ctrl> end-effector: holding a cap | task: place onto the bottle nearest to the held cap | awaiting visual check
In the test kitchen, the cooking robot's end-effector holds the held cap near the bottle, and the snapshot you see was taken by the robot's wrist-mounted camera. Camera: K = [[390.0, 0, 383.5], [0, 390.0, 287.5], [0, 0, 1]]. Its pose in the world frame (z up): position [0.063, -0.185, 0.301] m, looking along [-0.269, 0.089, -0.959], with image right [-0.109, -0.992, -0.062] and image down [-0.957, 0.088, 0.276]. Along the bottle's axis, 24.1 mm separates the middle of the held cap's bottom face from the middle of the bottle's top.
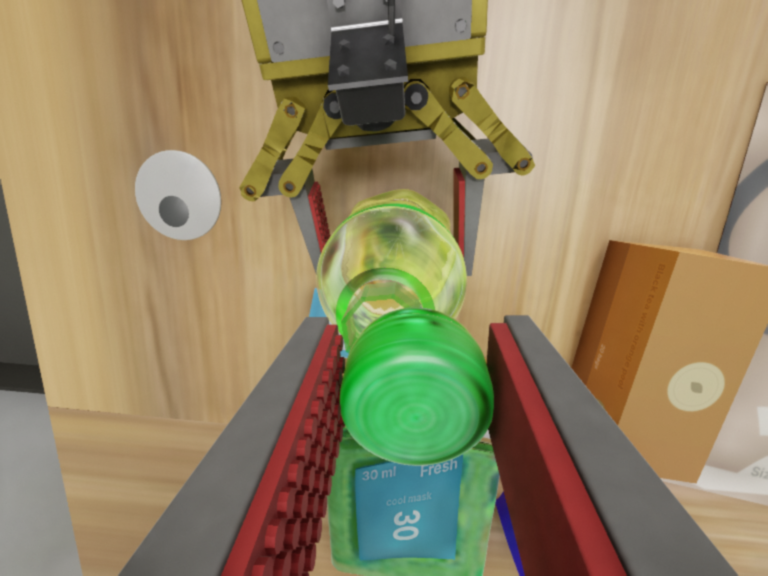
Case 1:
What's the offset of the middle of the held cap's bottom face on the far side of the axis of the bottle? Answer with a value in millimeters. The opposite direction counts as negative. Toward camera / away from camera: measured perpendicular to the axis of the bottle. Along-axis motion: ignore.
-4.0

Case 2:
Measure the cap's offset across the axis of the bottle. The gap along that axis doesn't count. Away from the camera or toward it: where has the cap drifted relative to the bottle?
Toward it

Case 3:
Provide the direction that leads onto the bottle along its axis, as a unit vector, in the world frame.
[0.00, 0.00, -1.00]

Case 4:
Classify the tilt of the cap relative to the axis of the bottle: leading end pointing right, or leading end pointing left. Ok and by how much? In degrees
left, 1°

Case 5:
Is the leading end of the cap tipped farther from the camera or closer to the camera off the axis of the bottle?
closer

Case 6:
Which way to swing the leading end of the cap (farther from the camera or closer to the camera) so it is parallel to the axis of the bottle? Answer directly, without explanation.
farther

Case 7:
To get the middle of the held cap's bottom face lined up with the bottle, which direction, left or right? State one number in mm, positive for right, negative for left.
-8.7

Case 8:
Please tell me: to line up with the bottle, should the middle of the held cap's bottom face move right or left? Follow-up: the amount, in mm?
left, 8.7 mm

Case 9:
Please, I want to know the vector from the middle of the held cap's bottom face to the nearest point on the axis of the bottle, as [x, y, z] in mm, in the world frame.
[-2.5, 9.3, 0.0]

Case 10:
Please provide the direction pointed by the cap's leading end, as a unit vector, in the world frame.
[0.18, -0.01, -0.98]

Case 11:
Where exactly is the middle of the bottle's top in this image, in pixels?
[382, 333]

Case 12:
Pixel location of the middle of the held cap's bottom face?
[414, 361]

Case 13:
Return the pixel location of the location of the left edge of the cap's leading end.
[352, 356]

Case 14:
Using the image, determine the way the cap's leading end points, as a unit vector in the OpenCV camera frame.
[0.06, -0.45, 0.89]

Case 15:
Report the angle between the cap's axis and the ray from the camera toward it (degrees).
37°

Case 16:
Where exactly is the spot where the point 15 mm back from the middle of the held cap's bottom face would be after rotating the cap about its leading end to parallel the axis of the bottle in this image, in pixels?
[416, 397]

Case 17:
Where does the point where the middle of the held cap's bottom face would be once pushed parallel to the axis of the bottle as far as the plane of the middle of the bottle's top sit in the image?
[413, 322]
